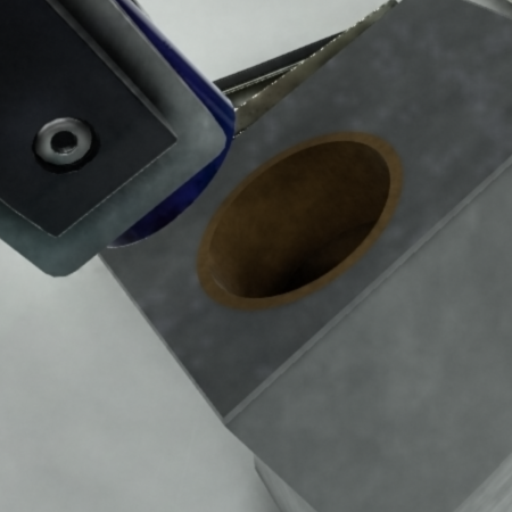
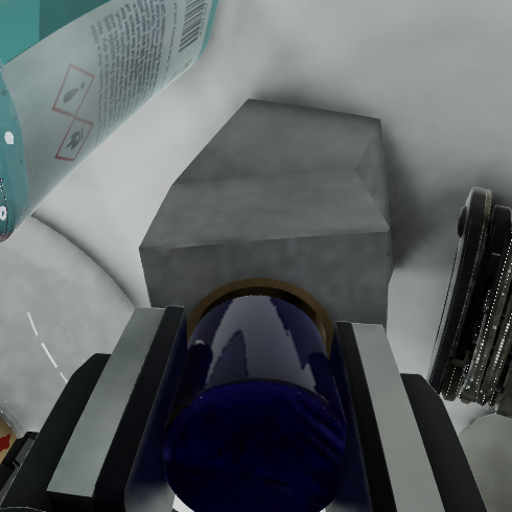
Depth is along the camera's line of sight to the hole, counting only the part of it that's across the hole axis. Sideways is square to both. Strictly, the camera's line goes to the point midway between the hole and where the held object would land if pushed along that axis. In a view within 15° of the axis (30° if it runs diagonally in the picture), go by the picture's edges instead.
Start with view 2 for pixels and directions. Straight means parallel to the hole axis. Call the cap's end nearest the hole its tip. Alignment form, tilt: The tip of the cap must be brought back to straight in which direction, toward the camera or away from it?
The tip must be brought back 8° toward the camera.

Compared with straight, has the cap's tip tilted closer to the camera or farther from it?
Farther from the camera.

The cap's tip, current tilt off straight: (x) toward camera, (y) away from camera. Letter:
y

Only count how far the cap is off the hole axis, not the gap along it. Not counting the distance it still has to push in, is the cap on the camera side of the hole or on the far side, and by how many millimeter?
On the camera side, 9.0 mm.
